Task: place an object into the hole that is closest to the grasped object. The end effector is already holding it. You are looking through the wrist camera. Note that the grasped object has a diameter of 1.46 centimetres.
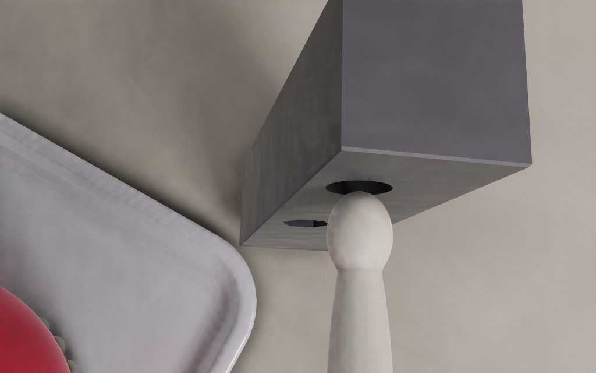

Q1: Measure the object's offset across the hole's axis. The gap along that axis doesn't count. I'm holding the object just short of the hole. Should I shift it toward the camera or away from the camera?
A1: I should shift it away from the camera.
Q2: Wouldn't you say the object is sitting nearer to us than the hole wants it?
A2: Yes
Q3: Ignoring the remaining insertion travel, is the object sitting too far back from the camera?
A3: No.
